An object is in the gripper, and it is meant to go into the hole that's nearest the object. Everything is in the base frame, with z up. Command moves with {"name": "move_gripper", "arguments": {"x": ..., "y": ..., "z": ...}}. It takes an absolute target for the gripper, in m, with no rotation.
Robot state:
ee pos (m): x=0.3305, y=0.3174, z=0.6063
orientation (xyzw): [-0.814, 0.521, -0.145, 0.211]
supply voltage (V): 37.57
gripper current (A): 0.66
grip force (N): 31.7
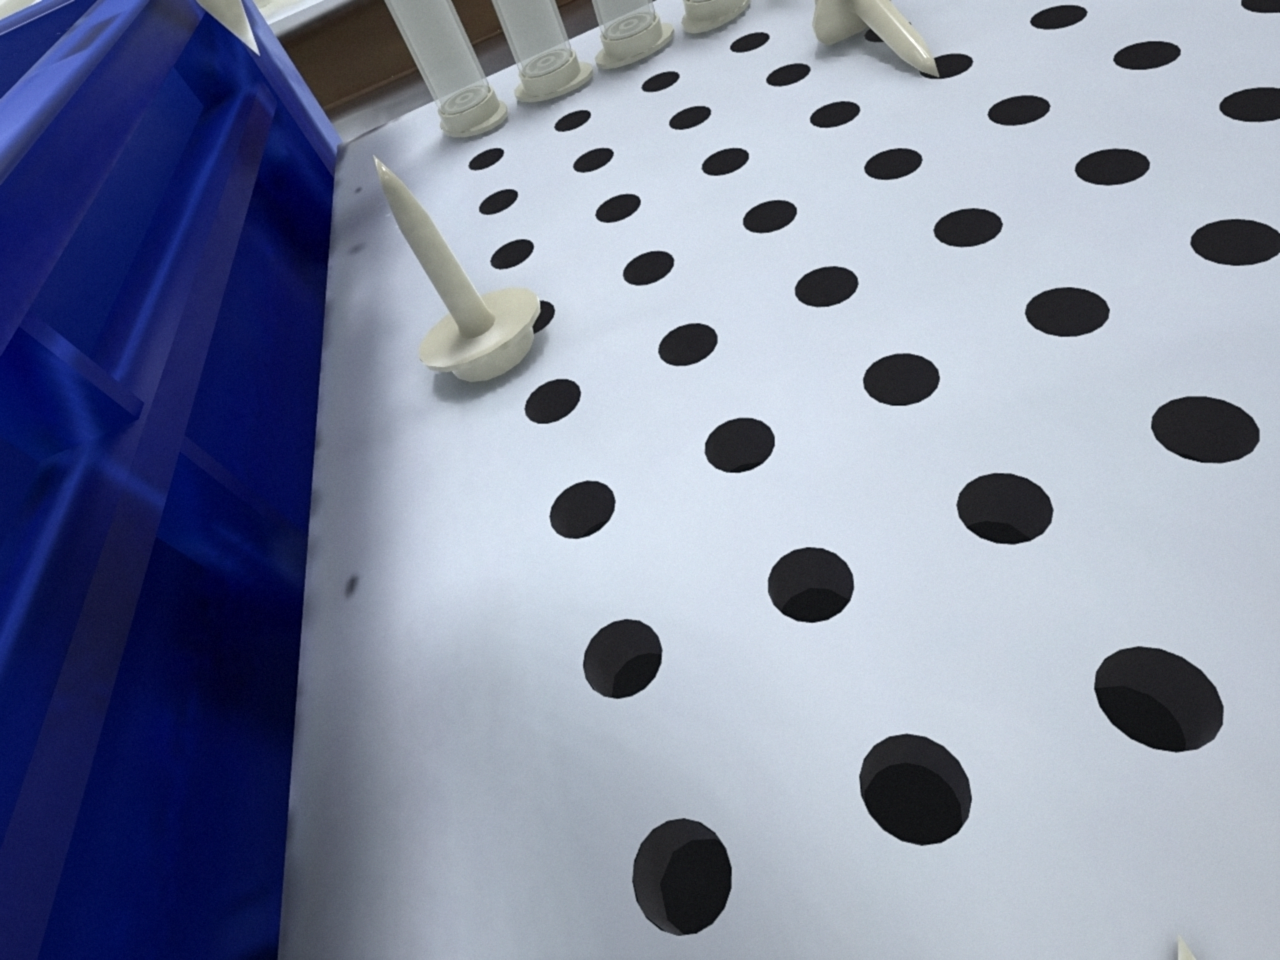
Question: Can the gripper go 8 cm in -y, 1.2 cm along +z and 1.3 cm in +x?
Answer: {"name": "move_gripper", "arguments": {"x": 0.3435, "y": 0.2374, "z": 0.6183}}
